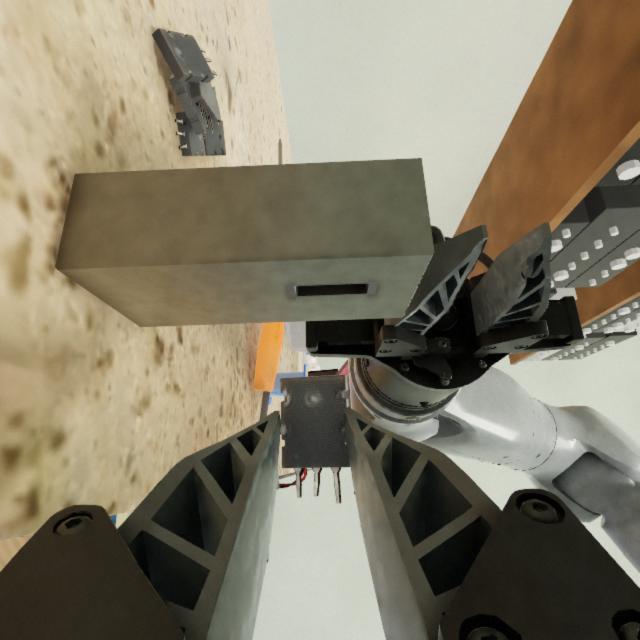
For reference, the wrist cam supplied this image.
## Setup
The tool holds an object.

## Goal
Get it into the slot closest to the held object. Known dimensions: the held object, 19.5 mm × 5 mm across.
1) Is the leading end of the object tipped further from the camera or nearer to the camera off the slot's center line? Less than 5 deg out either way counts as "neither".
Nearer
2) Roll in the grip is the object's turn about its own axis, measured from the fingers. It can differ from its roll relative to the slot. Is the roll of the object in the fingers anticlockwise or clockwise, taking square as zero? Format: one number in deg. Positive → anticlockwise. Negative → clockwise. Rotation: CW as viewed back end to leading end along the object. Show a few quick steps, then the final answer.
Across its leading end, its midline runs from (282, 378) to (346, 375)
Square in the fingers, that would run from (280, 378) to (346, 375)
So it's rolled about 12° anticlockwise
So: +12
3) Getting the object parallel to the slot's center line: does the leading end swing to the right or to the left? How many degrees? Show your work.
Leading end at (313, 376)
30 mm back along its center line: (317, 483)
If it were straight, that would be at (316, 485)
The difference has a component of 1.4 px to the right
At about 3.59 px/mm, that's 1.4 / 3.59 = 0.4 mm
Its back end leans asin(0.4 / 30) = 1° that way, so its leading end points to the left
So: Right, 1 deg
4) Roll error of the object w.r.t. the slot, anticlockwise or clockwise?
Anticlockwise
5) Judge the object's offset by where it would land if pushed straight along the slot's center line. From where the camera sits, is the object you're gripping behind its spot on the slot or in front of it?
Behind
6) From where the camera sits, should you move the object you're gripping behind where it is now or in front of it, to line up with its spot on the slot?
In front
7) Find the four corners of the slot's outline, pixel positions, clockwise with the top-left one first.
(294, 286), (368, 283), (366, 293), (296, 296)
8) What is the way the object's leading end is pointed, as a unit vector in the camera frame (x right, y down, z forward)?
[-0.04, -0.98, 0.20]
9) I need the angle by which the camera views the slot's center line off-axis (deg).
66 deg
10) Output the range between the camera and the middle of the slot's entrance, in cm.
12.3 cm
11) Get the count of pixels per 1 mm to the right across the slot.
3.3
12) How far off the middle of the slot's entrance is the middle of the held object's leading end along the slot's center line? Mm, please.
25.2 mm
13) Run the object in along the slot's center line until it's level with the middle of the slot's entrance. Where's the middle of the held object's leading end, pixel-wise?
(312, 298)
